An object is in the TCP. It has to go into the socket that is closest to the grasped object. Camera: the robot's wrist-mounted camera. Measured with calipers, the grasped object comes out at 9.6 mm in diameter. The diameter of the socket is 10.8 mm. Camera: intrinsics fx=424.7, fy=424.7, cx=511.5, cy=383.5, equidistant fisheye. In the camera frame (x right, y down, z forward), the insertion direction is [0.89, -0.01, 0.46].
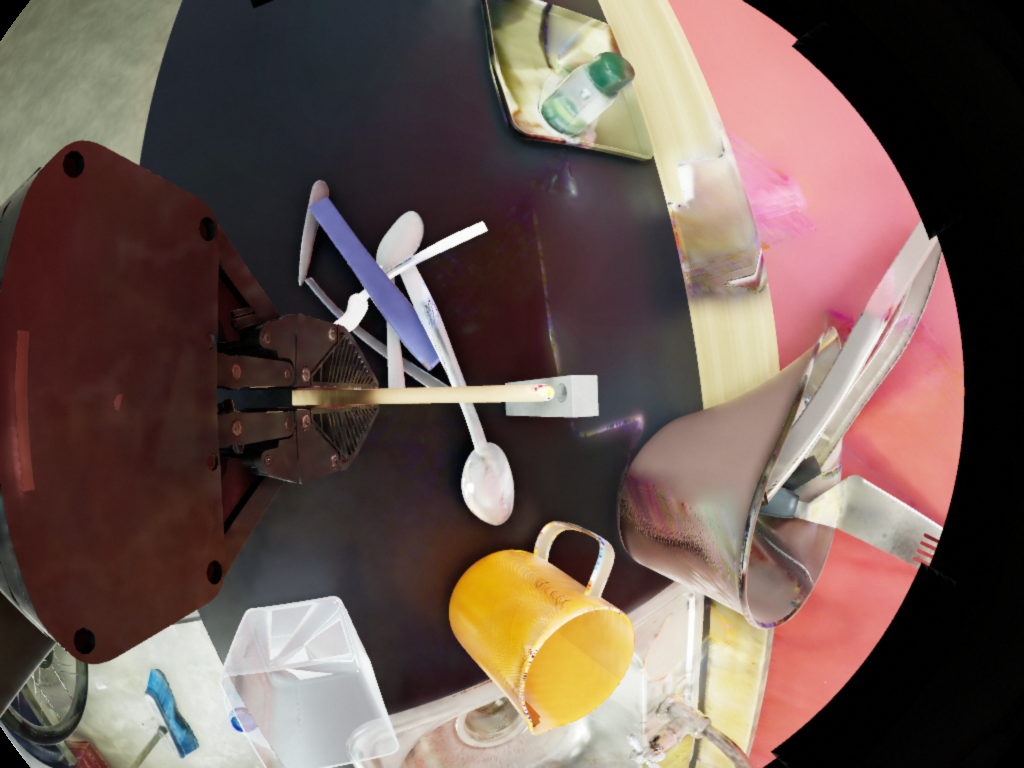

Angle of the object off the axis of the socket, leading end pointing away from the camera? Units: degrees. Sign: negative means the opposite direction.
-3
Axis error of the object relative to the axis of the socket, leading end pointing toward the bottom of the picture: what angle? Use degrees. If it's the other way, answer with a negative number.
0
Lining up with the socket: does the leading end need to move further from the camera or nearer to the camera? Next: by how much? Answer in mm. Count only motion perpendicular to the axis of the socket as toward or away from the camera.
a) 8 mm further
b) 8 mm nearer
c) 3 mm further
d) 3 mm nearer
b
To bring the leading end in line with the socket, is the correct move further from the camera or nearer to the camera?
nearer
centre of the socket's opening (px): (561,392)
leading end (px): (553,392)
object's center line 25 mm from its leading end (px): (512,393)
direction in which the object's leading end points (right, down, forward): [0.91, -0.01, 0.41]
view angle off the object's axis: 60 degrees
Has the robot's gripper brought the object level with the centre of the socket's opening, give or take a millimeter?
yes
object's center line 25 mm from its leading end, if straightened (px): (513,393)
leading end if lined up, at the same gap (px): (561,392)
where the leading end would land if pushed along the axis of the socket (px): (553,392)
